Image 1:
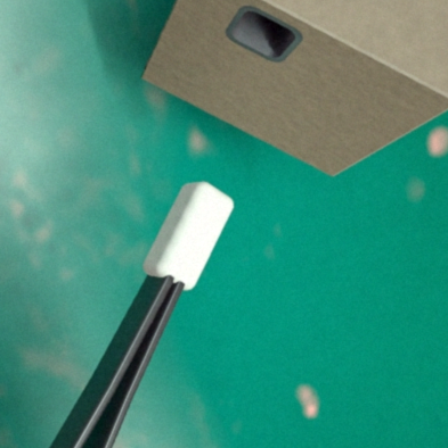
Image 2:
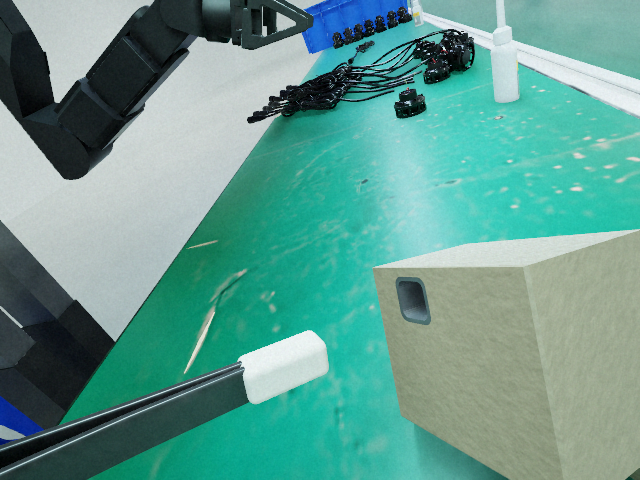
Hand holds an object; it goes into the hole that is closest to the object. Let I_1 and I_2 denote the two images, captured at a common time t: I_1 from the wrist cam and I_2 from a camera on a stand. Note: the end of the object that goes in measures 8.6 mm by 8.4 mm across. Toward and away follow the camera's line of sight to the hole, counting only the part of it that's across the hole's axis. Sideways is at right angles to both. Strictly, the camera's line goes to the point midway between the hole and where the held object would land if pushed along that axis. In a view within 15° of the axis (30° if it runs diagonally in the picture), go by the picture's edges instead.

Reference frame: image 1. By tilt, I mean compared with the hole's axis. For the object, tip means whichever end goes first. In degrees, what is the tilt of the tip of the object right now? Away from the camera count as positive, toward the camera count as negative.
-4°

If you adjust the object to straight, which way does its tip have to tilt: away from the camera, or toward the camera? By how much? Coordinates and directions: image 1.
Away from the camera, 4 degrees

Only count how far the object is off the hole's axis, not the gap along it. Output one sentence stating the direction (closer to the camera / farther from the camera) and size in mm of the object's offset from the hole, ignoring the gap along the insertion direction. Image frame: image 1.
The object is 4.2 mm farther from the camera.

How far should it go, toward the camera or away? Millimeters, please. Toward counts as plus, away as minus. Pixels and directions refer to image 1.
+4.2 mm

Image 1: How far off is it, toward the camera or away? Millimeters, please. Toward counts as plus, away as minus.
-4.2 mm

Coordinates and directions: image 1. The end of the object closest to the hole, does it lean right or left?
It leans right.

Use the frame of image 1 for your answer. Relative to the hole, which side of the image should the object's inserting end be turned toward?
Left

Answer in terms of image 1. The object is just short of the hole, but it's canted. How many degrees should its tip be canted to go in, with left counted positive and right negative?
+2°

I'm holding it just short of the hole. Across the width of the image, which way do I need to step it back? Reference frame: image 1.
To the left.
